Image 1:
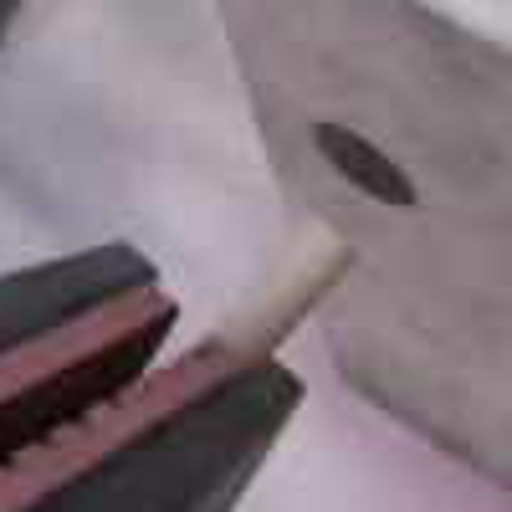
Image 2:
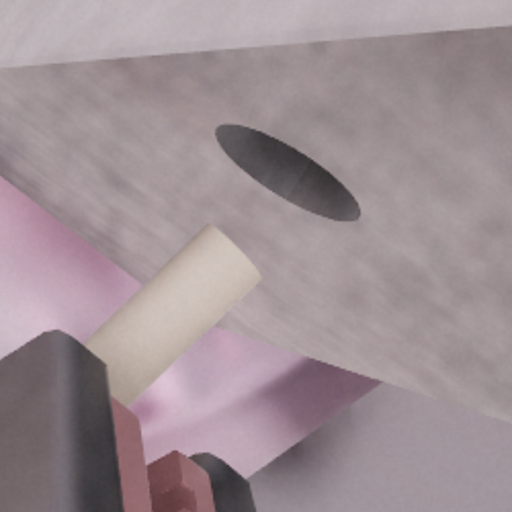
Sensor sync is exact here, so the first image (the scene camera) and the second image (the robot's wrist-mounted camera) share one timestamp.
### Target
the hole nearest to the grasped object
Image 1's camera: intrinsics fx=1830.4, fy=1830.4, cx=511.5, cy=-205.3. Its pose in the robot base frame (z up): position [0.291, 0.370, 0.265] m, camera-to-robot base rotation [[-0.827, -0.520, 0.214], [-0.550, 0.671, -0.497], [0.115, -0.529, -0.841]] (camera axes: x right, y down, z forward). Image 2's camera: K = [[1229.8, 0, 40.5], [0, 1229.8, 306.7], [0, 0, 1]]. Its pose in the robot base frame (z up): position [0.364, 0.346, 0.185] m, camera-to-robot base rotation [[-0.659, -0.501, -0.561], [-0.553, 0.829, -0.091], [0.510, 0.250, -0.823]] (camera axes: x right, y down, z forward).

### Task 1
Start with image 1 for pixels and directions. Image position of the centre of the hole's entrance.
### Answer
(362, 164)
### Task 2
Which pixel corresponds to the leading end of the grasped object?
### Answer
(335, 235)
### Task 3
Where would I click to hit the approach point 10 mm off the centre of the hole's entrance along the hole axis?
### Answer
(283, 267)
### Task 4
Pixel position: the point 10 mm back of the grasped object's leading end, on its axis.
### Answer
(245, 337)
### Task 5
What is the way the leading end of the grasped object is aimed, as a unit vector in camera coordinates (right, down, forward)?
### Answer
[0.65, -0.70, 0.28]
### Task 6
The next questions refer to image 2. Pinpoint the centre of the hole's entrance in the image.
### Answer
(286, 173)
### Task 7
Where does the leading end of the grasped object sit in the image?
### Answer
(234, 251)
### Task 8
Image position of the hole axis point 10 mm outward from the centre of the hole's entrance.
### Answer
(197, 310)
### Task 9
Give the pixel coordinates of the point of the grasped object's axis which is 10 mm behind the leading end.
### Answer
(118, 363)
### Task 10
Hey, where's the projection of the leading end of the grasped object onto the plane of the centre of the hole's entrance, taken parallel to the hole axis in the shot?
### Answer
(279, 181)
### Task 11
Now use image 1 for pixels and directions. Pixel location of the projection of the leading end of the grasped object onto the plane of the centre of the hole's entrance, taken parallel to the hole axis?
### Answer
(375, 182)
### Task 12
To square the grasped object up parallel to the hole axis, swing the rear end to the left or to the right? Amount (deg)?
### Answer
right, 4°
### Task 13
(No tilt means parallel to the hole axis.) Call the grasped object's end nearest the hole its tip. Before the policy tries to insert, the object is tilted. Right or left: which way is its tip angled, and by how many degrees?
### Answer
Right, 4 degrees
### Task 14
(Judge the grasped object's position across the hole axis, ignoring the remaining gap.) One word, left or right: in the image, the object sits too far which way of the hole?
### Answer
right
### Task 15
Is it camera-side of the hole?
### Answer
No.
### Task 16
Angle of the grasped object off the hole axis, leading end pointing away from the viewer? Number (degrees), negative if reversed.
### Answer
-13
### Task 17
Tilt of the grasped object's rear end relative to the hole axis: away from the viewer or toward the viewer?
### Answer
away
